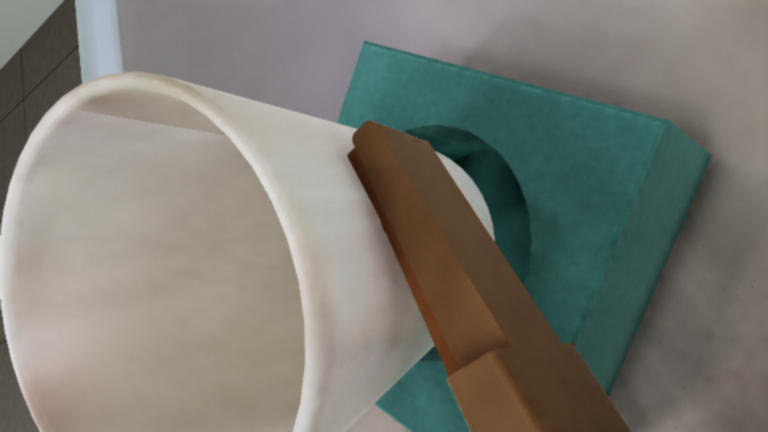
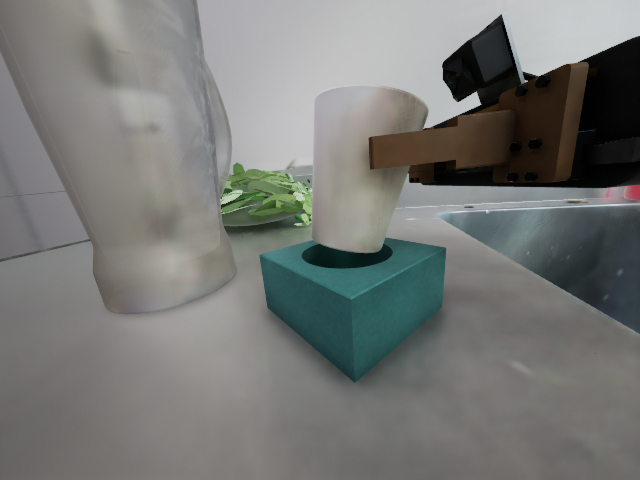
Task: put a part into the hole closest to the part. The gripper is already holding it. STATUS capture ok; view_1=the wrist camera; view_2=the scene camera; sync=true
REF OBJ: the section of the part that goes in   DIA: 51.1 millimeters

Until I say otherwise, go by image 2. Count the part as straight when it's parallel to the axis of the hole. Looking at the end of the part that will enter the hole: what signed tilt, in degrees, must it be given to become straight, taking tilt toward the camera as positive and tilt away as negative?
-3°
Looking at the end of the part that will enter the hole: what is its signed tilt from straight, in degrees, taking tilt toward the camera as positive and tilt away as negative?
3°
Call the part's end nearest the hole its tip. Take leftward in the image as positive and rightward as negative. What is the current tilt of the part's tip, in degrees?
13°
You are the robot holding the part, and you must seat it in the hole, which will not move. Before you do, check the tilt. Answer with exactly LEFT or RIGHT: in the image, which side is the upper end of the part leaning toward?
RIGHT
